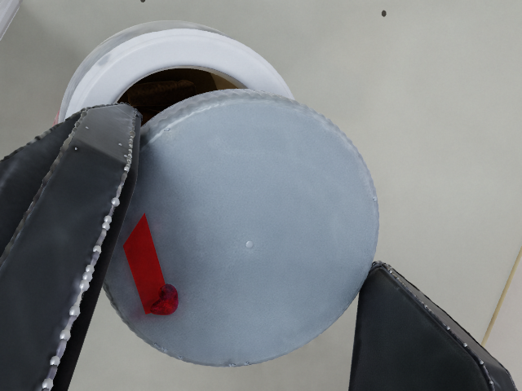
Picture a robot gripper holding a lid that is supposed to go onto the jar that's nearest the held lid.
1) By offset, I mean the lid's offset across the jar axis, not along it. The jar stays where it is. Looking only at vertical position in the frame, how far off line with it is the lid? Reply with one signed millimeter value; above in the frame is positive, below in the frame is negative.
-12.8 mm
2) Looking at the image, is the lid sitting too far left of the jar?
No
